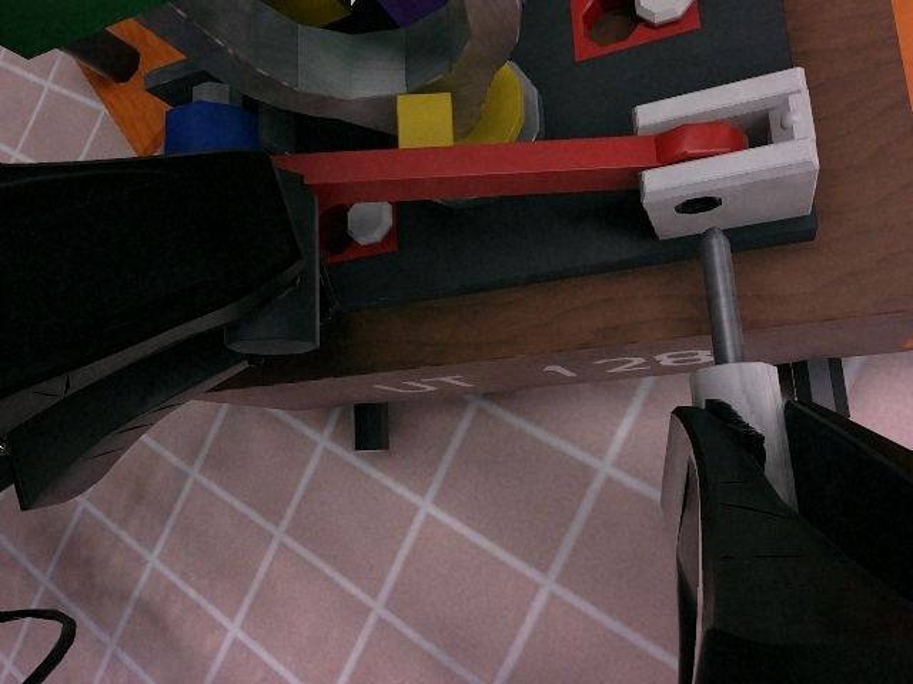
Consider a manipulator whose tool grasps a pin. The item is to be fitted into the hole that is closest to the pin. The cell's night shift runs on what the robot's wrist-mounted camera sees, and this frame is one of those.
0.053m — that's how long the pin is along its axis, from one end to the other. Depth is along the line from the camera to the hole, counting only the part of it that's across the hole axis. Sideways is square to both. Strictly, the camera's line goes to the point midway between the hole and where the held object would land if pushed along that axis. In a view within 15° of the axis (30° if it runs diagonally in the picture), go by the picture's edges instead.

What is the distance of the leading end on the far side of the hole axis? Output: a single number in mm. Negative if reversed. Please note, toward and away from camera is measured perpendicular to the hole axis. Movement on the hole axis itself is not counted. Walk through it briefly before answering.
Leading end at [712, 229], hole at [698, 205]
Gap along the axis ≈ 4.0 mm
Pushed straight in, it lands at [709, 208]
Its miss has a component of 5.2 px further from the camera
Scale that way ≈ 1.89 px/mm
Offset = 5.2 / 1.89 = 2.8 mm
Final answer: +2.8

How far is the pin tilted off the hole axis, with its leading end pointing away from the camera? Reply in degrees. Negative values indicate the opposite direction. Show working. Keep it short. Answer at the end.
If it were straight, the pin would be seen about 72° from end-on
It's seen about 68° from end-on
Its rear end leans 72 - 68 = 4° nearer to the camera, so its leading end points further from the camera
Final answer: +4
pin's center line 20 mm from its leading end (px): [726, 336]
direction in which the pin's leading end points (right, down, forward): [-0.03, -0.97, 0.26]
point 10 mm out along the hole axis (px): [704, 258]
